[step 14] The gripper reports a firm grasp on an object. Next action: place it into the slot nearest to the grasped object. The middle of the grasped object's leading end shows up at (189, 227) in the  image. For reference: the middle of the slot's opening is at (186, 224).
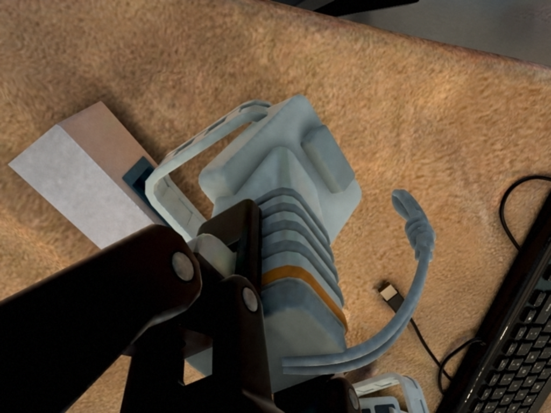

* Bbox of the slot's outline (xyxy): [131, 165, 229, 281]
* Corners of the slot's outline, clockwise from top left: (149, 165), (229, 254), (222, 281), (131, 185)
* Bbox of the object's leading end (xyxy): [143, 176, 225, 278]
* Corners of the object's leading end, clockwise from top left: (159, 176), (225, 251), (218, 278), (143, 197)
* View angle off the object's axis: 60°
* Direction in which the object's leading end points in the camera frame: [-0.84, 0.46, 0.29]
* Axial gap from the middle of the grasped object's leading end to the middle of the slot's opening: 6.3 mm
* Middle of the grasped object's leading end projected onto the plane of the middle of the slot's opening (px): (180, 232)
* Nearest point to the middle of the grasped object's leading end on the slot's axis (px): (195, 219)
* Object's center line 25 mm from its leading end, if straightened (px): (224, 206)
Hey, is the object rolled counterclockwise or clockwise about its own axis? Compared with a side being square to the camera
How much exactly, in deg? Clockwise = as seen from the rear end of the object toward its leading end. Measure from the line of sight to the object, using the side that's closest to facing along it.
20° counterclockwise
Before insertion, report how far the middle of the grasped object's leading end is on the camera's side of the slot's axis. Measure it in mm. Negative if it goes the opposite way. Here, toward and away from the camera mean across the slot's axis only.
+9.8
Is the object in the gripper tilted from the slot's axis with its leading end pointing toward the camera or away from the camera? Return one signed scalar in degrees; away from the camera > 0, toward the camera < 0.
-1
